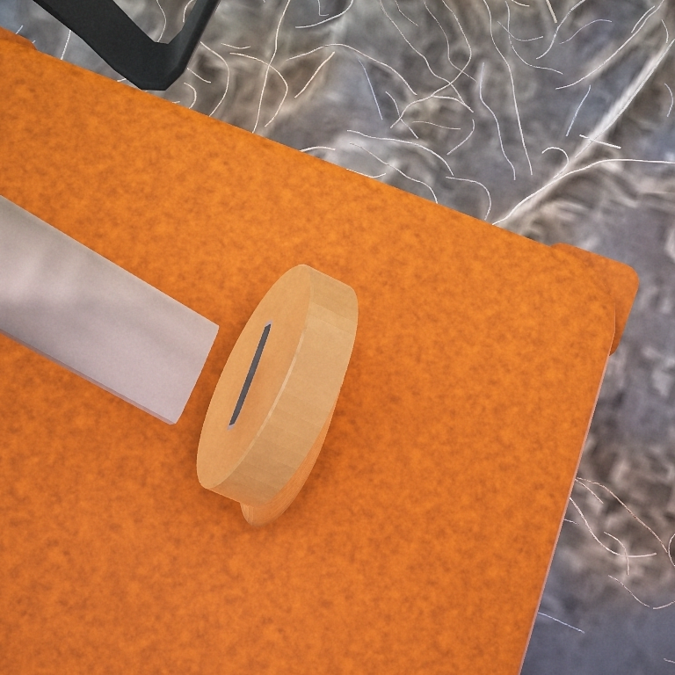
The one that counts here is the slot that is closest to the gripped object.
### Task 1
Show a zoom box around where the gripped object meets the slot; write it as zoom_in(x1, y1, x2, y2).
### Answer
zoom_in(0, 180, 370, 550)
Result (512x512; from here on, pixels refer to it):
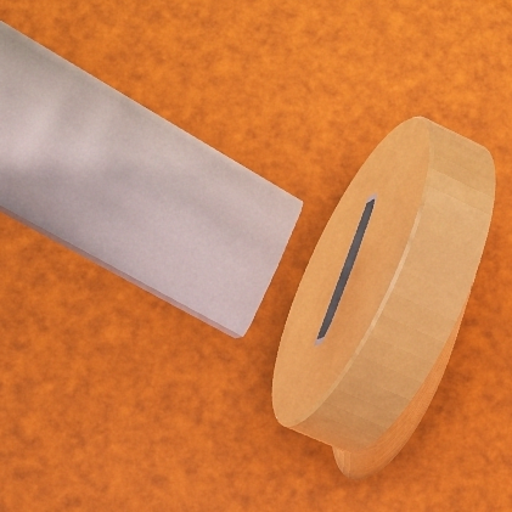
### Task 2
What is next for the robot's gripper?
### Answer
Tilt the gripped object's tail end 6° down in the image and 7° away from the camera, pivoting on its leading end. Move the gripped object 6.2 mm up in the image and 10.0 mm away from the camera. Then guide it straight in.
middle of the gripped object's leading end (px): (272, 269)
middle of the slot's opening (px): (347, 267)
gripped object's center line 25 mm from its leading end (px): (156, 202)
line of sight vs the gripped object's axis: 71°
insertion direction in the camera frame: [0.86, 0.41, 0.30]
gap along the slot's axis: 15.5 mm
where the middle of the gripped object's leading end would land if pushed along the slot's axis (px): (346, 302)
